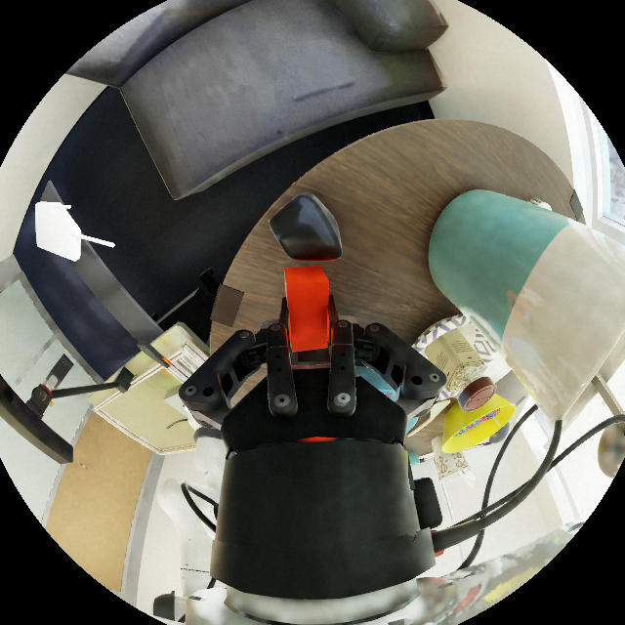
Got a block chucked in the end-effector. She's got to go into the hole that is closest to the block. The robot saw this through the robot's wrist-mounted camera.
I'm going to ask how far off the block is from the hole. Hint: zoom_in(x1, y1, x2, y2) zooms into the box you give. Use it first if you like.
zoom_in(240, 270, 370, 400)
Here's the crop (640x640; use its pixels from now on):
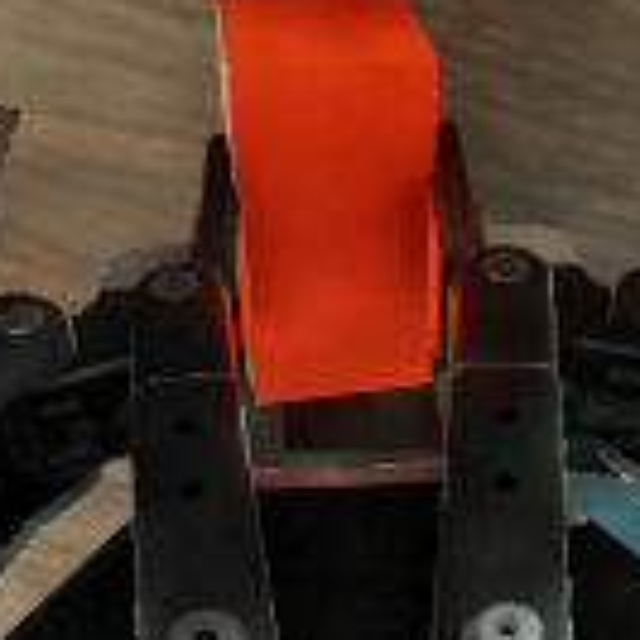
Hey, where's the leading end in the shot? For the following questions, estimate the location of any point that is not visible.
(330, 340)
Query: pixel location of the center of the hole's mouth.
(365, 390)
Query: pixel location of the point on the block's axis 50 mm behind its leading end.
(320, 78)
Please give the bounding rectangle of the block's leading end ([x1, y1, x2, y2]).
[240, 281, 430, 406]
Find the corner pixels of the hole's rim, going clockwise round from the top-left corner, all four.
(281, 335), (439, 335), (458, 450), (281, 451)
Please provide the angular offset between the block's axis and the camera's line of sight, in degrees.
50.5°
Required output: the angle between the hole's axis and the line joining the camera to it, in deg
47.6°
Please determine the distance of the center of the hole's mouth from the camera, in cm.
20.7 cm
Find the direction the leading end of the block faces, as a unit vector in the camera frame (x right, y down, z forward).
[0.02, 0.84, 0.55]
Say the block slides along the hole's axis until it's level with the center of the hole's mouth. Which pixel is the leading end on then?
(329, 386)
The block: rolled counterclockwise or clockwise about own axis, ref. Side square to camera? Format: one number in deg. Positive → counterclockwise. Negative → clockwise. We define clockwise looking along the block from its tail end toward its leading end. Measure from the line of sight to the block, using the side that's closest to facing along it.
6.9
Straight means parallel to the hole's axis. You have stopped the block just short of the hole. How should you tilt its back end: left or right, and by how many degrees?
Right, 3.2°
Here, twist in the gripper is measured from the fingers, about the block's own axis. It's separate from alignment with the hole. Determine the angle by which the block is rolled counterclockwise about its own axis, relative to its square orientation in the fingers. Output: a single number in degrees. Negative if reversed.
6.8
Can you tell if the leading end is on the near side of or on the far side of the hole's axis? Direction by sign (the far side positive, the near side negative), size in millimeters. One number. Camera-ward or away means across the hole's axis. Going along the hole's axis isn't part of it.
0.8
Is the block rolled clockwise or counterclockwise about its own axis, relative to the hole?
Counterclockwise
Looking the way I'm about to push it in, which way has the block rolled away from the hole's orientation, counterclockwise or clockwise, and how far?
Counterclockwise, 6.7°.
